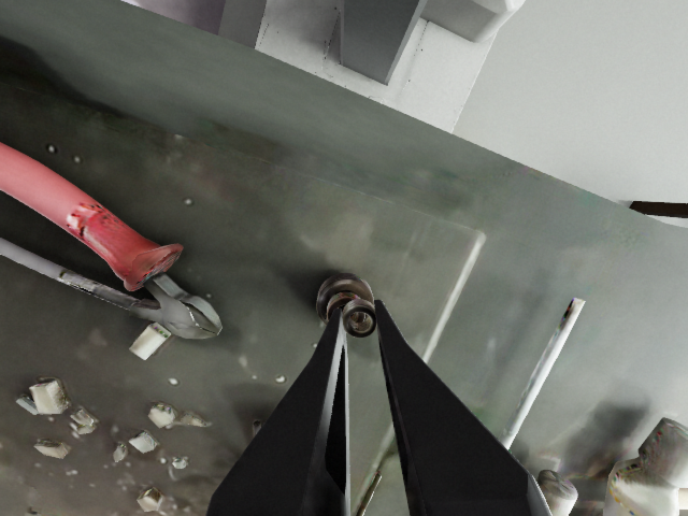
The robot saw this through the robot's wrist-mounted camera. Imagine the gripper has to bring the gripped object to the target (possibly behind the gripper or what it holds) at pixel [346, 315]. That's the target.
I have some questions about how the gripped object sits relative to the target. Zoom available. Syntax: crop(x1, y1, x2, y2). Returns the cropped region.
crop(320, 250, 430, 360)
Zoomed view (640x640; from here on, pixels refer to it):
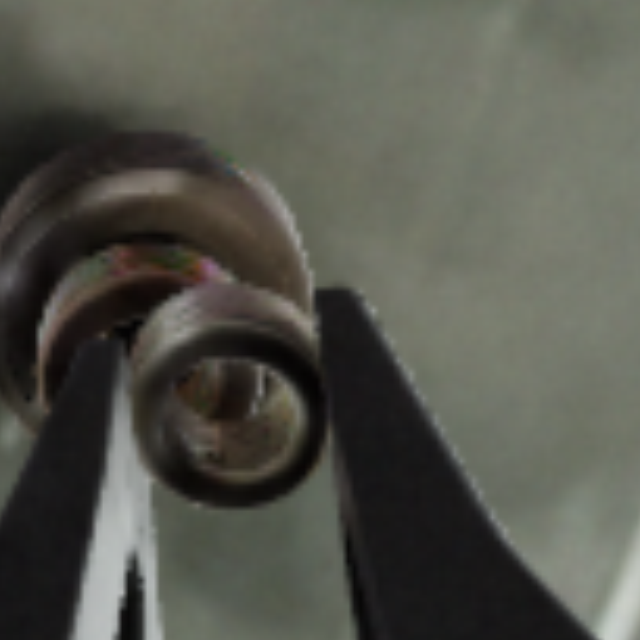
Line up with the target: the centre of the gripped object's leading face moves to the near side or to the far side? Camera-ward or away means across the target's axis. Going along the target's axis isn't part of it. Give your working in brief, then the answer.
Leading end at (228, 368), target at (150, 381)
Gap along the axis ≈ 2.2 mm
Pushed straight on, it lands at (226, 356)
Its miss has a component of 18.1 px to the near side
Scale that way ≈ 10.92 px/mm
Offset = 18.1 / 10.92 = 1.7 mm
Answer: far side
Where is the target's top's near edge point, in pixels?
(138, 276)
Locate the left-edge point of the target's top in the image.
(35, 393)
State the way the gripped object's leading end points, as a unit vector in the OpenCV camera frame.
[0.05, -0.26, 0.96]
